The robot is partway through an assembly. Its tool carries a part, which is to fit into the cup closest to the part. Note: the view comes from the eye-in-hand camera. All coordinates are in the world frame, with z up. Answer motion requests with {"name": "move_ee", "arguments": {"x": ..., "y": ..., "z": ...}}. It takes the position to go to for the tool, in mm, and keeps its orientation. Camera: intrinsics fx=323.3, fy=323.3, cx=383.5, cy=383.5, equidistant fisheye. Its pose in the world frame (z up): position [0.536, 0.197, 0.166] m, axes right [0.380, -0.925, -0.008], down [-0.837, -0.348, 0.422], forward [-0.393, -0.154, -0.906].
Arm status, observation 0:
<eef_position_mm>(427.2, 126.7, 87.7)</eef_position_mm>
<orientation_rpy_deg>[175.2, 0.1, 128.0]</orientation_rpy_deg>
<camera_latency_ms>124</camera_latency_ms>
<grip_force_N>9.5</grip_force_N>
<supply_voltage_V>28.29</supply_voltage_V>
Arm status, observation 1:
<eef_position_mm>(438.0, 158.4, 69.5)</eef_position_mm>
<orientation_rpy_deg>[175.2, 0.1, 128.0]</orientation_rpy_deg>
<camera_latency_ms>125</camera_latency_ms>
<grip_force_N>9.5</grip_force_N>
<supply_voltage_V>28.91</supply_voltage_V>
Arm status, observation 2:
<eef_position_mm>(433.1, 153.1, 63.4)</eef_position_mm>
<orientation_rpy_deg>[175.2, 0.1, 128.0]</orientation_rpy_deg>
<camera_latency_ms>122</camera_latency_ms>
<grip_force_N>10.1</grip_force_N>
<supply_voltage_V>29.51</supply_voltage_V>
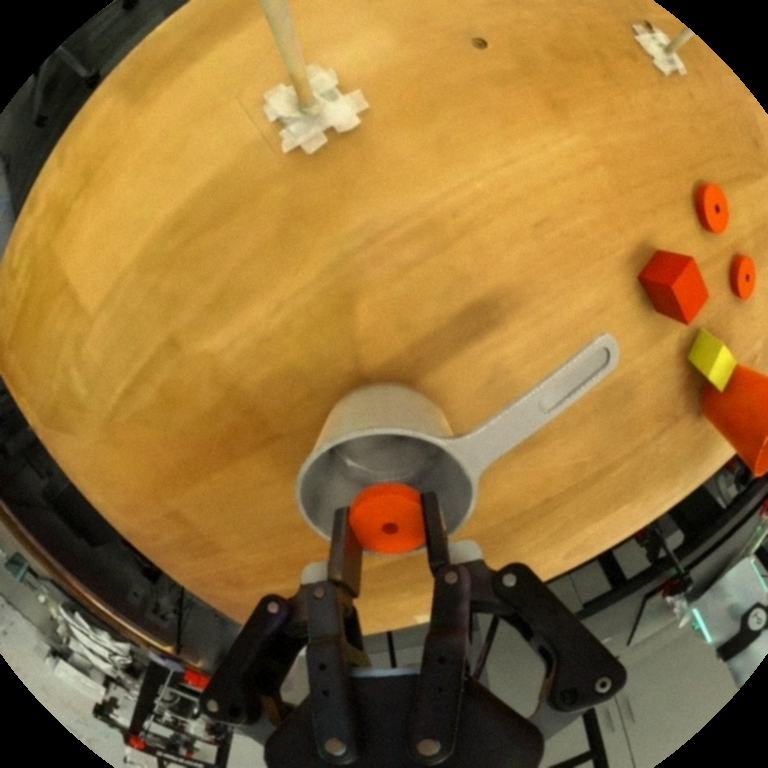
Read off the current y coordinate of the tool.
153.1 mm
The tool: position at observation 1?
(438.0, 158.4, 69.5)
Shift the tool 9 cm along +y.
{"name": "move_ee", "arguments": {"x": 433.1, "y": 243.1, "z": 63.4}}
